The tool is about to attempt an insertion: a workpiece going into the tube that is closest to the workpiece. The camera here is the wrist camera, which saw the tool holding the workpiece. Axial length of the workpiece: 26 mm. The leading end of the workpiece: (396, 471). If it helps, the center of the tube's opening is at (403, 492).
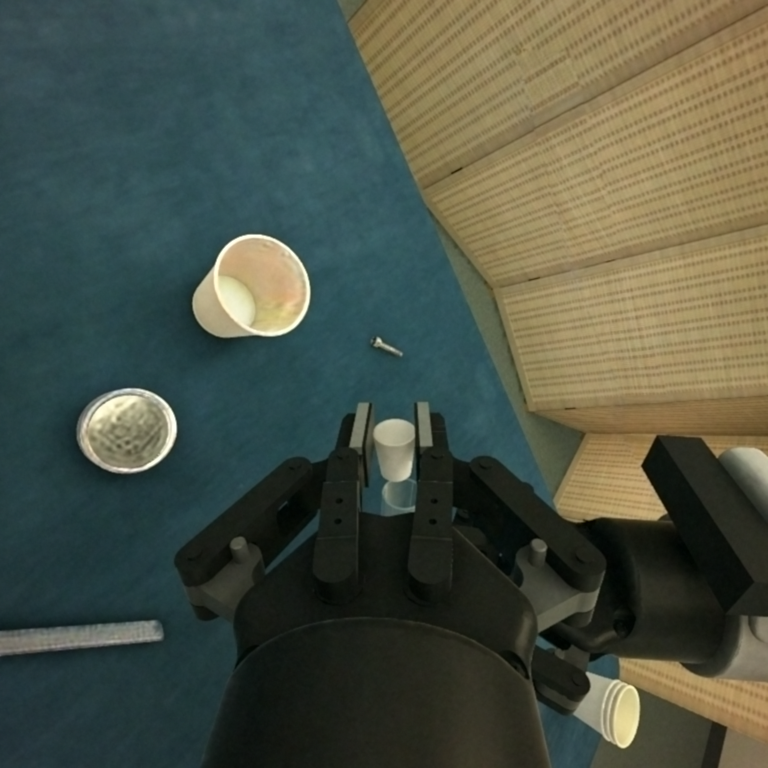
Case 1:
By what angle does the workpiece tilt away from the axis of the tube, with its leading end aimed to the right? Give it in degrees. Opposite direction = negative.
5
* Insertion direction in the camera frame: [-0.05, 0.81, 0.58]

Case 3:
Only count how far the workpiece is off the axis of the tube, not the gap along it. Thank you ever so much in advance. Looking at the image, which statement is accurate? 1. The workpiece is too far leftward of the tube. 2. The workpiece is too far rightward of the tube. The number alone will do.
1

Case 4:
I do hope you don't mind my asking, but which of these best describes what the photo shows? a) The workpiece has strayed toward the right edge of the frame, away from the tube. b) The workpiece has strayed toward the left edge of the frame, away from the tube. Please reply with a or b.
b

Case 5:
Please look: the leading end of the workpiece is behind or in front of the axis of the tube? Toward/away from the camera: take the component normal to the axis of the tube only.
Behind

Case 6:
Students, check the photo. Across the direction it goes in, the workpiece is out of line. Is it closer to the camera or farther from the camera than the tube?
Farther
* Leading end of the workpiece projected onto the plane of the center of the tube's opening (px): (395, 479)
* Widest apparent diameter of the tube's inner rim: 37 px
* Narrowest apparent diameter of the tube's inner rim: 28 px
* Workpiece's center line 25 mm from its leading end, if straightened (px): (399, 435)

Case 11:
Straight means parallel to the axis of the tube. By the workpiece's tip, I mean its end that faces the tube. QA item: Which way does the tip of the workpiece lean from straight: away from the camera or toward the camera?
The tip leans 2° toward the camera.
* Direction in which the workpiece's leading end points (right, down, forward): [0.04, 0.84, 0.54]
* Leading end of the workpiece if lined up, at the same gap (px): (403, 484)
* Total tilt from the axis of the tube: 6°
